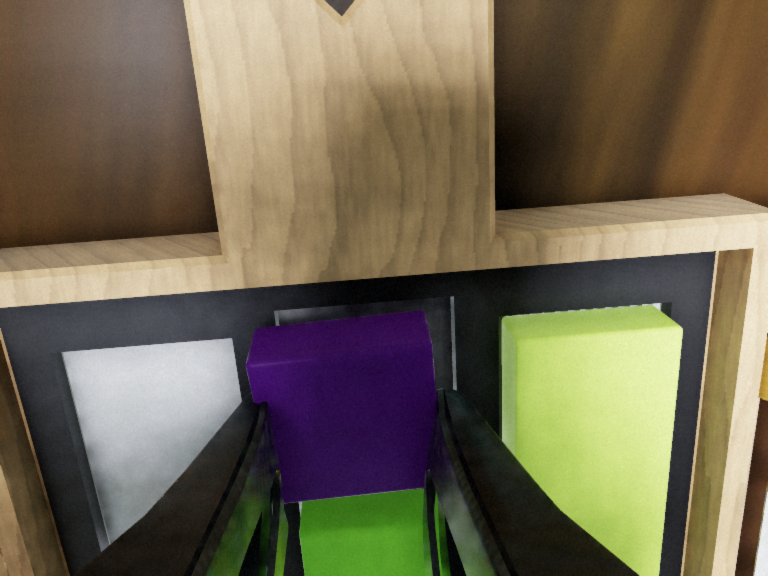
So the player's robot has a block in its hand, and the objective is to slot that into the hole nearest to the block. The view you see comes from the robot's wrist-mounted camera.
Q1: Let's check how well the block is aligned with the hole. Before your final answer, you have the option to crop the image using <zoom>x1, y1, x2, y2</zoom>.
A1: <zoom>170, 110, 590, 530</zoom>
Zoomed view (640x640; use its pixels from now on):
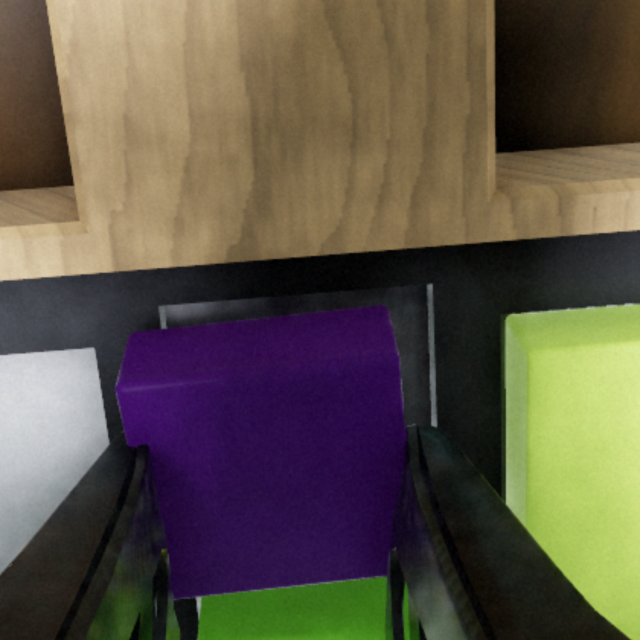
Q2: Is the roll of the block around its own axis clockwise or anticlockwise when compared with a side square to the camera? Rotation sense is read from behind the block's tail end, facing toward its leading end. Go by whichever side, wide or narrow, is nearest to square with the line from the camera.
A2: anticlockwise
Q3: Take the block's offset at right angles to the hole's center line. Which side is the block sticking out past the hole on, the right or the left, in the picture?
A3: left
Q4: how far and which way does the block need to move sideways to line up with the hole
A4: 3.6 mm right
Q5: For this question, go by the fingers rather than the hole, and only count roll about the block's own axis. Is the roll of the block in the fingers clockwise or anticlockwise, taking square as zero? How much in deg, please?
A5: anticlockwise, 6.1°
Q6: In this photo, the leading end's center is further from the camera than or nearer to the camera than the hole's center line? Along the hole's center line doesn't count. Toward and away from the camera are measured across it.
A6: nearer
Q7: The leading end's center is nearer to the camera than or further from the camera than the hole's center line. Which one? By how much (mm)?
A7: nearer, 0.6 mm
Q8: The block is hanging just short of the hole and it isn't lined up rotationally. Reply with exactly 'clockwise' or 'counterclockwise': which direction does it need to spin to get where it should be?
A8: clockwise
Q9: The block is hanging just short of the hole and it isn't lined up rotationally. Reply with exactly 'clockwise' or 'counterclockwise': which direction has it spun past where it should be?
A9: counterclockwise
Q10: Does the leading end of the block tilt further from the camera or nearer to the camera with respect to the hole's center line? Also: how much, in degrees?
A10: nearer, 6.5°
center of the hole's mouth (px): (305, 417)
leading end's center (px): (273, 423)
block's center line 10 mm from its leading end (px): (273, 480)
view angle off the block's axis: 34.3°
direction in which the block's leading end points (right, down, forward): [-0.05, -0.43, 0.90]
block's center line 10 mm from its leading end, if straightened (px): (274, 470)
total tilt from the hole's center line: 6.5°
